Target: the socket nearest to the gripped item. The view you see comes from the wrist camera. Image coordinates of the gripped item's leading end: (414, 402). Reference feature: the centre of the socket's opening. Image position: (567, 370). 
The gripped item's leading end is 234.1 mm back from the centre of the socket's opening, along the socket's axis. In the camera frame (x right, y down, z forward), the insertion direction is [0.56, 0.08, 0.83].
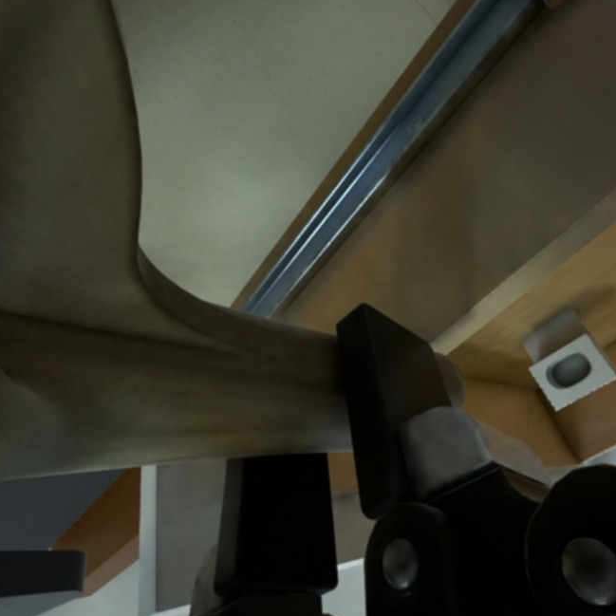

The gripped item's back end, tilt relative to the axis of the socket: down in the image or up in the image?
up
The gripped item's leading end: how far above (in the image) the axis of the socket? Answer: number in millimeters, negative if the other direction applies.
-0.5
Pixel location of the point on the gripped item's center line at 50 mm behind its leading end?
(277, 391)
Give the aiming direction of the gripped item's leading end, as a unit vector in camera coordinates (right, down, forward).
[0.54, 0.21, 0.81]
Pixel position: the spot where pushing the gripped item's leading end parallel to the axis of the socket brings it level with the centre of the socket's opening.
(571, 371)
